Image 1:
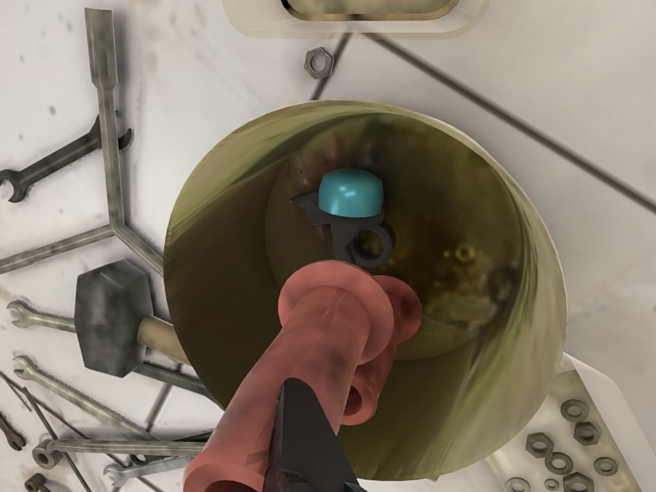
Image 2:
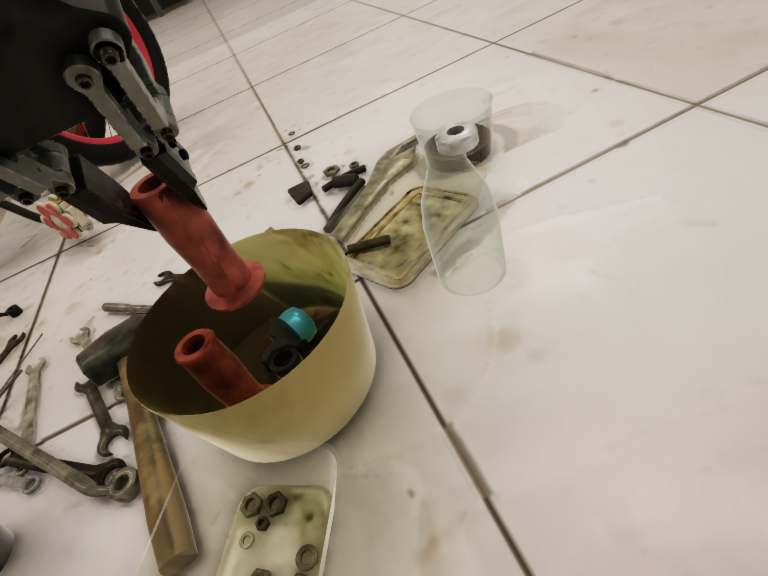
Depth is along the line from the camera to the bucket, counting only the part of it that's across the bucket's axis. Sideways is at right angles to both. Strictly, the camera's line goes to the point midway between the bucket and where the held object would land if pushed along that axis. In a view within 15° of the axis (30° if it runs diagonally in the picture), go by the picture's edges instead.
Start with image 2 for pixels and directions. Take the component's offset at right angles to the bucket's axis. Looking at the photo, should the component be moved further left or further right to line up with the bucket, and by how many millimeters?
Further left, 7.9 mm

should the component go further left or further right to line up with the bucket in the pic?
further left

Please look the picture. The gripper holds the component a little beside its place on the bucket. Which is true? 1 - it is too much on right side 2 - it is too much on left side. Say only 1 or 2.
1

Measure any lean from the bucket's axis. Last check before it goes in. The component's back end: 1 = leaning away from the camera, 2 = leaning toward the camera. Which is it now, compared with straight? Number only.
2

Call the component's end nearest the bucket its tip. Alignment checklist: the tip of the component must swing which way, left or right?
left

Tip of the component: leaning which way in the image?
Right

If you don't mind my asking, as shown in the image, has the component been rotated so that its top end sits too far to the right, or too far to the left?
Its top end sits 2° too far to the left.
